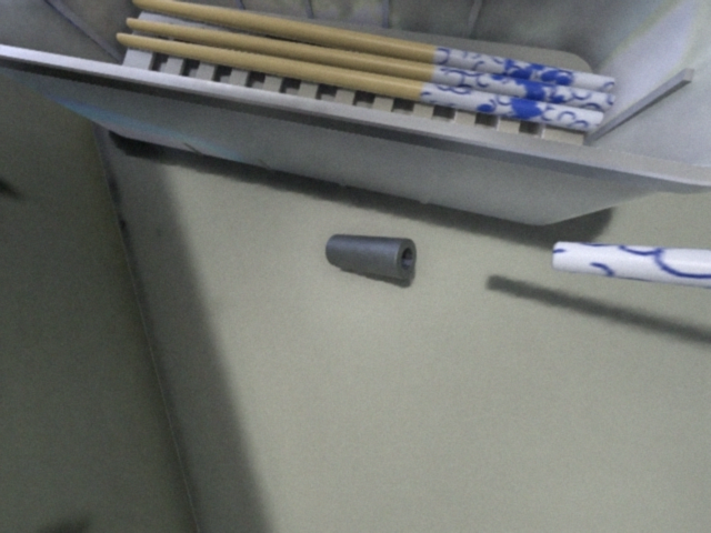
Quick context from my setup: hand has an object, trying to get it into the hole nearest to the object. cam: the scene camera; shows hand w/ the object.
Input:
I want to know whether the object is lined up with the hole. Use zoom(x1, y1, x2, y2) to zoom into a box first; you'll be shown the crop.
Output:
zoom(311, 20, 711, 420)
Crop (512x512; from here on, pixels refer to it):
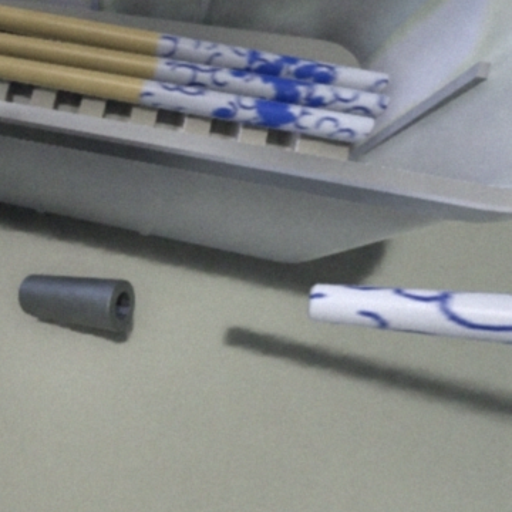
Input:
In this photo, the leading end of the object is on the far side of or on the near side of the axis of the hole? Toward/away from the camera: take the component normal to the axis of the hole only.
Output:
Far side
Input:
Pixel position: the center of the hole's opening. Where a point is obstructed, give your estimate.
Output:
(122, 306)
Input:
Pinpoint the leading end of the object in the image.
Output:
(308, 302)
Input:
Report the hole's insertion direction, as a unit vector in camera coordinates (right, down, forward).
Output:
[-0.75, -0.13, 0.65]
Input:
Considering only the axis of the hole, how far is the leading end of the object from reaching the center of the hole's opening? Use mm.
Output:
37.8 mm
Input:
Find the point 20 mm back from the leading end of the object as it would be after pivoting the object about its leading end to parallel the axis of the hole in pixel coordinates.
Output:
(483, 316)
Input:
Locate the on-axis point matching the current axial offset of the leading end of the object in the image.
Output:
(303, 328)
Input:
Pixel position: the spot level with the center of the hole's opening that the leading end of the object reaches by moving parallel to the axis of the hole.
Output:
(129, 287)
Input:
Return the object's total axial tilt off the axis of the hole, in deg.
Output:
0°
